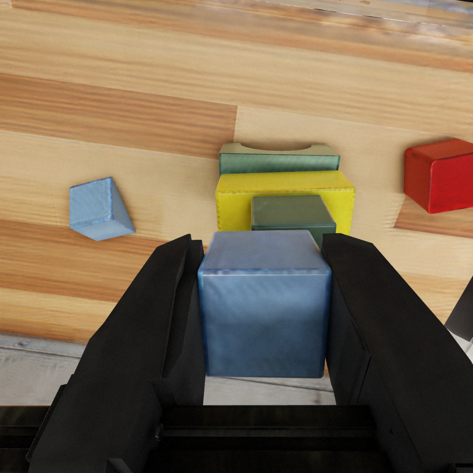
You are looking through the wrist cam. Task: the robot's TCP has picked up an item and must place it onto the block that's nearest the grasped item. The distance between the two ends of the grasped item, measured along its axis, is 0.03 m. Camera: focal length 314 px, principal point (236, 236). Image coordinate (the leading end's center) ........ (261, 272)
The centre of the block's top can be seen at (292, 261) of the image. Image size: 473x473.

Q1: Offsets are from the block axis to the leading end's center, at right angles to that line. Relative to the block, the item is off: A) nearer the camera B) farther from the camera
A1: A

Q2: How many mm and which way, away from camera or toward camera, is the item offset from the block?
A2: 5.8 mm toward the camera.

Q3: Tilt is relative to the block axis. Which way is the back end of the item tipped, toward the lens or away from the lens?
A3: Toward the lens

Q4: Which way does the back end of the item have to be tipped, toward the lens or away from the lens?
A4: Away from the lens

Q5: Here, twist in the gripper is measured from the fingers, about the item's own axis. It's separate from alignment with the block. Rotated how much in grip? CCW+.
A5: -1.6°

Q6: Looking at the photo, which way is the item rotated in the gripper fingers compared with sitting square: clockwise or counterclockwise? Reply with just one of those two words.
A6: clockwise
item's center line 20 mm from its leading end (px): (262, 305)
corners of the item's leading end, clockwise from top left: (213, 229), (309, 228), (305, 312), (217, 312)
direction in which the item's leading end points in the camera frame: [0.05, -0.31, 0.95]
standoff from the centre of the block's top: 14.1 mm
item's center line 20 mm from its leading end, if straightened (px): (262, 315)
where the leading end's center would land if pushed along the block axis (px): (260, 250)
